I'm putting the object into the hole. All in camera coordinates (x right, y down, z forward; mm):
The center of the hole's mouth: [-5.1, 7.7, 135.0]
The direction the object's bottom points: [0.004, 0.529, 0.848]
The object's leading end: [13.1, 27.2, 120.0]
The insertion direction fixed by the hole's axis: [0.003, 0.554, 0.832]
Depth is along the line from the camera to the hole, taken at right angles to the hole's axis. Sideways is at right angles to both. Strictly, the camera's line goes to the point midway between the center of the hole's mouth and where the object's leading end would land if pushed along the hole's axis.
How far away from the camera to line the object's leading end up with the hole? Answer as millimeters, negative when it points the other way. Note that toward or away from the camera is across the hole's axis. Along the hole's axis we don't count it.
23.4

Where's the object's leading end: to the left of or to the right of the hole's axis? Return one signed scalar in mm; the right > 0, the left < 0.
19.7

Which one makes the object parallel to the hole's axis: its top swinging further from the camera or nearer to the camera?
further
